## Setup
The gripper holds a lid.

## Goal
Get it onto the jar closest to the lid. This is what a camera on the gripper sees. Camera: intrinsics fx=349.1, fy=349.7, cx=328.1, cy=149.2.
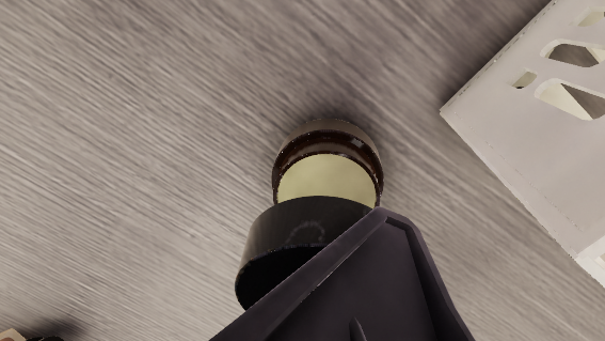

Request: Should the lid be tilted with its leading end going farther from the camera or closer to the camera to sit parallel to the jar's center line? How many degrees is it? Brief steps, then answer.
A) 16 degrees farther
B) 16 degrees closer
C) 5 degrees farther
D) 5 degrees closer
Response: If it were straight, the lid would be seen about 38° from end-on
It's seen about 54° from end-on
Its rear end leans 54 - 38 = 16° farther from the camera, so its leading end points closer to the camera
Final answer: A

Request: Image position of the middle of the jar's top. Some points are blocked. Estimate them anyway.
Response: [326, 200]

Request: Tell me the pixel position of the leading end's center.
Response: [323, 249]

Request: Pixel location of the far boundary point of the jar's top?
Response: [323, 244]

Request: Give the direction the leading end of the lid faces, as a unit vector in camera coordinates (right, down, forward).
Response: [0.04, -0.61, 0.79]

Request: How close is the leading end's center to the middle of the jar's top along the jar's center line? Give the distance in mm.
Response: 28.1 mm

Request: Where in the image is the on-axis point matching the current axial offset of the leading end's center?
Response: [323, 248]

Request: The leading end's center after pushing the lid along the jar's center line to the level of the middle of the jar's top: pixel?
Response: [326, 200]

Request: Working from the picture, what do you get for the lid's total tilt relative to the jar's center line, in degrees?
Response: 15
